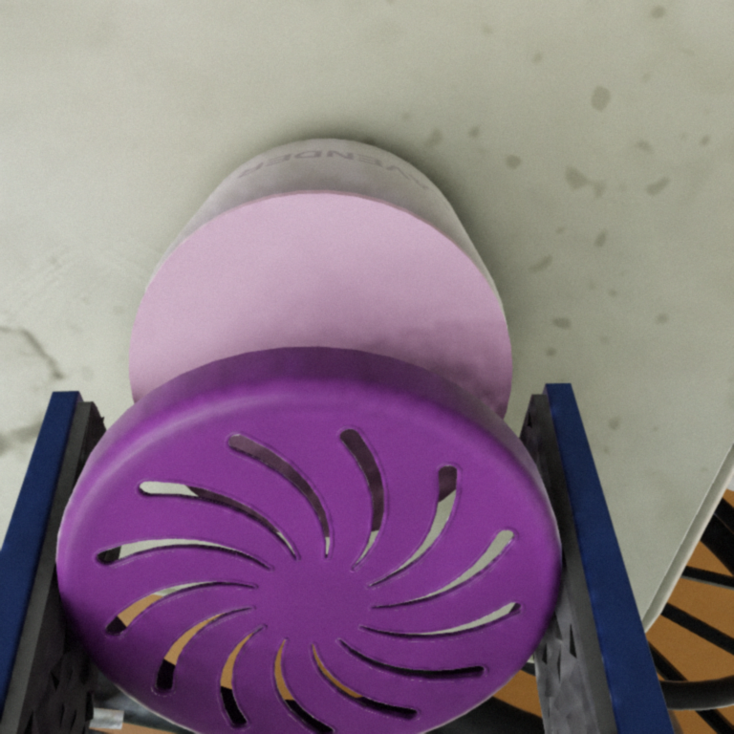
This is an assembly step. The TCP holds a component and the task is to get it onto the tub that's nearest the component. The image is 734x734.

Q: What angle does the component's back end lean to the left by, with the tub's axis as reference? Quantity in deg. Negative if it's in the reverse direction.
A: -1
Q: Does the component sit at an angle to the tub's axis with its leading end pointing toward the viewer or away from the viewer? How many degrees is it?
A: 4° toward
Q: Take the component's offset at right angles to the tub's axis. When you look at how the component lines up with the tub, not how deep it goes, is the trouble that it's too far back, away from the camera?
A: Yes
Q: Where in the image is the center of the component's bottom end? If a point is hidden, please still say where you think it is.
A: (313, 554)
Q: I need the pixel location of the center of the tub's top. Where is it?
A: (321, 383)
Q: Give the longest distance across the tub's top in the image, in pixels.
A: 385
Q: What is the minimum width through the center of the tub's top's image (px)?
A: 341
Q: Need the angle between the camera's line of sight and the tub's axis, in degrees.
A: 27
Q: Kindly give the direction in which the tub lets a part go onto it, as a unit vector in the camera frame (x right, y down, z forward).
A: [-0.02, -0.43, 0.90]
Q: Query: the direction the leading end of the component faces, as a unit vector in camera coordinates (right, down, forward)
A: [-0.03, -0.50, 0.86]
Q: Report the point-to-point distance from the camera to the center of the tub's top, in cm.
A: 12.0 cm
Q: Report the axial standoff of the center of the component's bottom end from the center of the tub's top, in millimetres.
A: 22
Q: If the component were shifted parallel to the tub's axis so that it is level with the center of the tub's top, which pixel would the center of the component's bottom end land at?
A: (319, 463)
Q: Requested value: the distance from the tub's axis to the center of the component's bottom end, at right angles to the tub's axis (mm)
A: 14
